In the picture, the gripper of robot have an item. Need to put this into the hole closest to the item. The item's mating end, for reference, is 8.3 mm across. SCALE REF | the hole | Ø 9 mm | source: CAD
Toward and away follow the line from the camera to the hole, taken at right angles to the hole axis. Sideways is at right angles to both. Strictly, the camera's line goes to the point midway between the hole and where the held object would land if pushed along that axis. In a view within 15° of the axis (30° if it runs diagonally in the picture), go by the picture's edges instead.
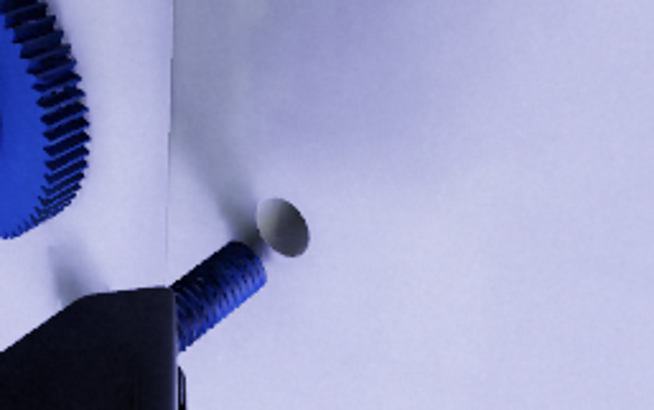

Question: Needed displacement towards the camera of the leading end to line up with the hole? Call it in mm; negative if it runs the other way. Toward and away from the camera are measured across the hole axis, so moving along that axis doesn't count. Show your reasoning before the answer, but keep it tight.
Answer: Leading end at [246, 263], hole at [281, 227]
Gap along the axis ≈ 2.7 mm
Pushed straight in, it lands at [257, 254]
Its miss has a component of 35.9 px further from the camera
Scale that way ≈ 4.73 px/mm
Offset = 35.9 / 4.73 = 7.6 mm
Answer: 7.6
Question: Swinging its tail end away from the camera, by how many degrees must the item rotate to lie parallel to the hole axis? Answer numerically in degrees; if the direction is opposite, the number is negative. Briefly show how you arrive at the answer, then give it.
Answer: If it were straight, the item would be seen about 49° from end-on
It's seen about 61° from end-on
Its tail end leans 61 - 49 = 12° further from the camera, so its leading end points nearer to the camera
Answer: -12
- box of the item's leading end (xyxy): [226, 239, 267, 288]
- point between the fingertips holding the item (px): [130, 339]
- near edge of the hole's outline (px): [299, 213]
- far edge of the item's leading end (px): [235, 272]
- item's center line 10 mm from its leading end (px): [196, 303]
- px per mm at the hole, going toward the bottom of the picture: 7.2
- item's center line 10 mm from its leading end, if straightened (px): [202, 299]
